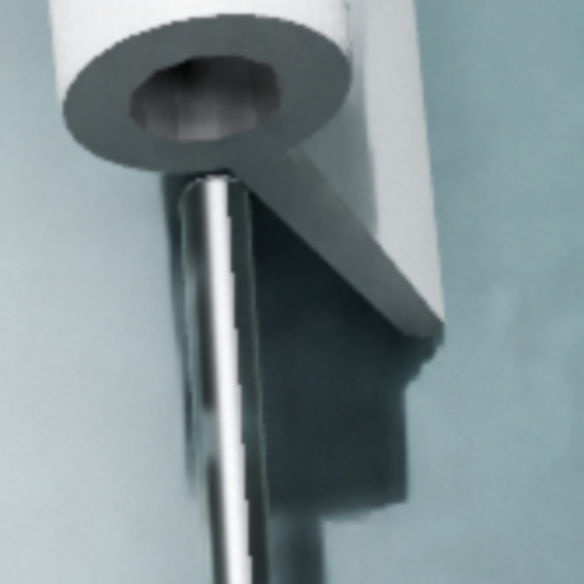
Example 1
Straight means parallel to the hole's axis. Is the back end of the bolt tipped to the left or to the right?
left

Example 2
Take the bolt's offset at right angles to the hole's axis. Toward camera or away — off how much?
3.2 mm away from the camera.

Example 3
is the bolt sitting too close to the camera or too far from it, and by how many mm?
too far from the camera, 3.2 mm
